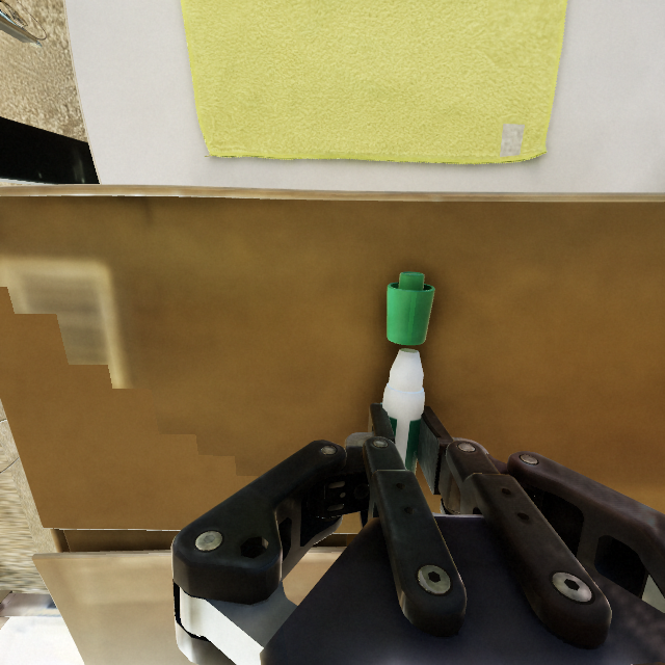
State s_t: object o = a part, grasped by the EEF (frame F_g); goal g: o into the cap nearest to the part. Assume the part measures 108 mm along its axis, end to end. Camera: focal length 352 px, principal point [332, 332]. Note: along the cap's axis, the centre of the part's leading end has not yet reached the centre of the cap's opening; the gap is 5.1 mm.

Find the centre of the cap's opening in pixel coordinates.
[405, 338]

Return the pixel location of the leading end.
[409, 350]

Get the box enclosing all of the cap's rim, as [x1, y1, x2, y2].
[388, 333, 423, 344]

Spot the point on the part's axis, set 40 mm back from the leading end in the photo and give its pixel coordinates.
[399, 436]

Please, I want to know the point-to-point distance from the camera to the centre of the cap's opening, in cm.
15.5 cm

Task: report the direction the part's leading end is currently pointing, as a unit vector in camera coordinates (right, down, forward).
[0.07, -0.98, -0.18]

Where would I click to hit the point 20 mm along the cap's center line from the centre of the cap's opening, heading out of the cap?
[401, 380]

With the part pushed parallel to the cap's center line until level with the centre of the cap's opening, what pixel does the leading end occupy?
[410, 339]

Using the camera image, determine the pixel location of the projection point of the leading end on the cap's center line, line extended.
[404, 349]

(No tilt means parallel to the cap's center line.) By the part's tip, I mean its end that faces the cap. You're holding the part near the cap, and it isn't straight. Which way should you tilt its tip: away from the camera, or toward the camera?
toward

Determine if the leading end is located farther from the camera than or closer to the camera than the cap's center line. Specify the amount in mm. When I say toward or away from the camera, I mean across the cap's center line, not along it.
Closer, 0.3 mm
